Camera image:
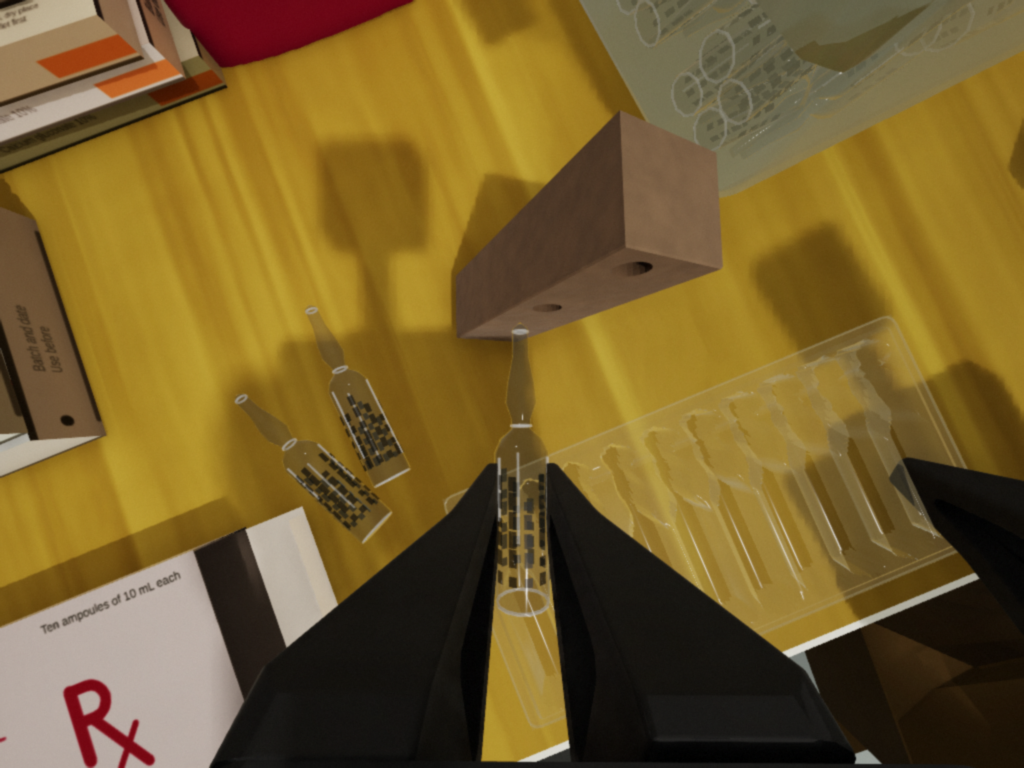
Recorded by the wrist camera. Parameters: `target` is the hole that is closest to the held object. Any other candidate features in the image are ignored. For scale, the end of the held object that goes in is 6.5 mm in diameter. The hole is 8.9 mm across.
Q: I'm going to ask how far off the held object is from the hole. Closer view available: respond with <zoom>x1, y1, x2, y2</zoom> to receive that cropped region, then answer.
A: <zoom>470, 270, 610, 410</zoom>
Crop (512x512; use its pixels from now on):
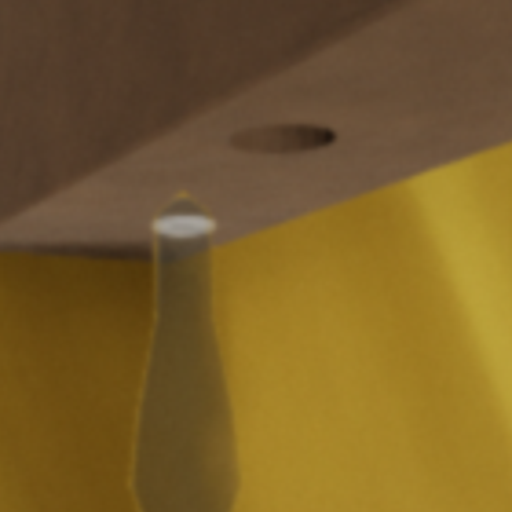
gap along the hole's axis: 3 mm
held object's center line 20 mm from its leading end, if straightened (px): (188, 425)
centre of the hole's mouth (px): (281, 139)
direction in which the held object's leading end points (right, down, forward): [-0.01, -1.00, 0.07]
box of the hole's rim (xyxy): [227, 125, 335, 153]
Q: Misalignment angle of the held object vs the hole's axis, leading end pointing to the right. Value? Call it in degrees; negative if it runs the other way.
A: 1
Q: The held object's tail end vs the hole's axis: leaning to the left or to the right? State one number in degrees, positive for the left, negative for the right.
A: 1
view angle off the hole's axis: 75°
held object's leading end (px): (183, 191)
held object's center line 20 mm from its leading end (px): (185, 425)
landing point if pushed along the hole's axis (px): (182, 157)
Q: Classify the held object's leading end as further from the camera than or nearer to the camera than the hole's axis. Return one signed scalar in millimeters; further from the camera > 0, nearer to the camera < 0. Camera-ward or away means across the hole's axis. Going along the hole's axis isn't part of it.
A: 5
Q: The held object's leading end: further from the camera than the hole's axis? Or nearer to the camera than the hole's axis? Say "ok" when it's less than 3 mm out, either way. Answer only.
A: further
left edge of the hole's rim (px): (226, 141)
